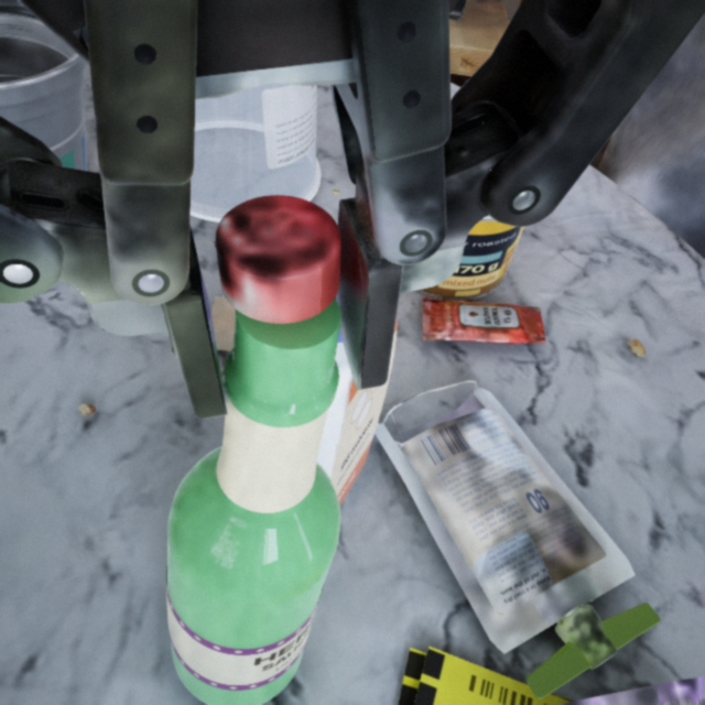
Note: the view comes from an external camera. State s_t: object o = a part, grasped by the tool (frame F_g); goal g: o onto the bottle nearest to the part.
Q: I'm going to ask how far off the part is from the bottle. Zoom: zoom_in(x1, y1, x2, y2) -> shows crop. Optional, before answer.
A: zoom_in(200, 190, 390, 380)
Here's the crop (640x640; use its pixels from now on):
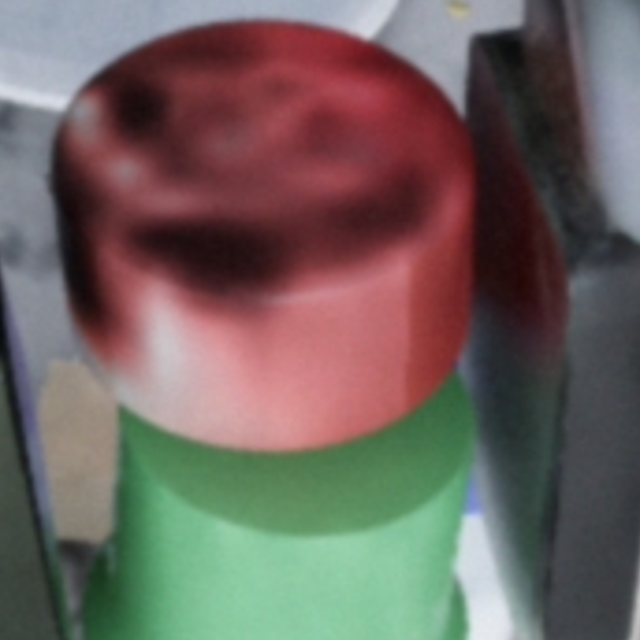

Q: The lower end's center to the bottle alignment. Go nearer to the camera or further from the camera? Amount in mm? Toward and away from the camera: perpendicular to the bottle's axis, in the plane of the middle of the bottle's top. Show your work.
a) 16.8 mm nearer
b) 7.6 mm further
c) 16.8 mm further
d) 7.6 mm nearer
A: Lower end at [270, 304], bottle at [298, 406]
Gap along the axis ≈ 1.1 mm
Pushed straight on, it lands at [269, 317]
Its miss has a component of 86.0 px further from the camera
Scale that way ≈ 11.33 px/mm
Offset = 86.0 / 11.33 = 7.6 mm
Answer: d

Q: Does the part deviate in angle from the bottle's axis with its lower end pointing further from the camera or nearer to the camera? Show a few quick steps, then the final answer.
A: If it were straight, the part would be seen about 48° from end-on
It's seen about 45° from end-on
Its back end leans 48 - 45 = 3° nearer to the camera, so its lower end points further from the camera
Answer: Further
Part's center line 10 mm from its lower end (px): [268, 182]
